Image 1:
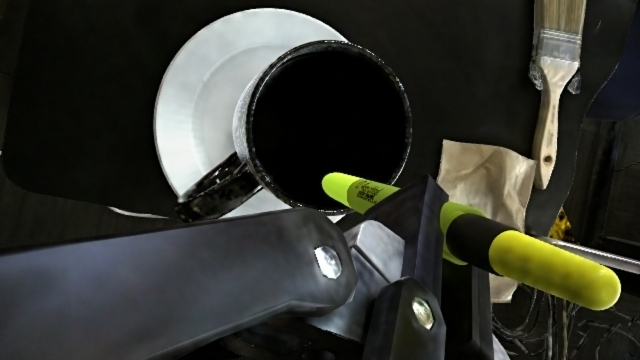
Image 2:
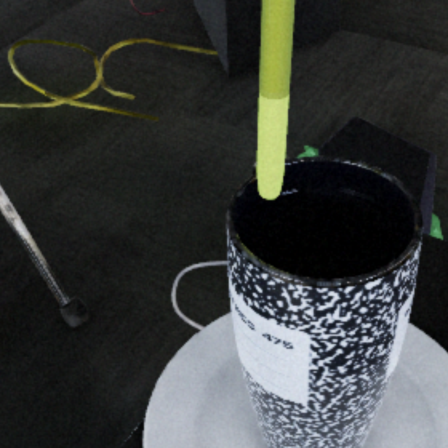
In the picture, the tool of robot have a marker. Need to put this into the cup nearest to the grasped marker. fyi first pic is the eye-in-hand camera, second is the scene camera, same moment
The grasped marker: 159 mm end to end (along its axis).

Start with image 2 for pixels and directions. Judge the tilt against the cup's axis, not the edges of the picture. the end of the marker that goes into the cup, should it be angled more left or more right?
right

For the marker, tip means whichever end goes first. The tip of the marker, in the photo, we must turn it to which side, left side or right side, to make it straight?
right

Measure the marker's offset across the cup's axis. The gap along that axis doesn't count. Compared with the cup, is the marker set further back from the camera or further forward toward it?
Further back

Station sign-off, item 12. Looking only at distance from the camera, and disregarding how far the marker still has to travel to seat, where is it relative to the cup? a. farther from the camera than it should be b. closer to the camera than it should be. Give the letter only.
a

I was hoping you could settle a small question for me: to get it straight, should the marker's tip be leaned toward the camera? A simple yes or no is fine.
No

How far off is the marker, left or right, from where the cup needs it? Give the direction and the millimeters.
25 mm left
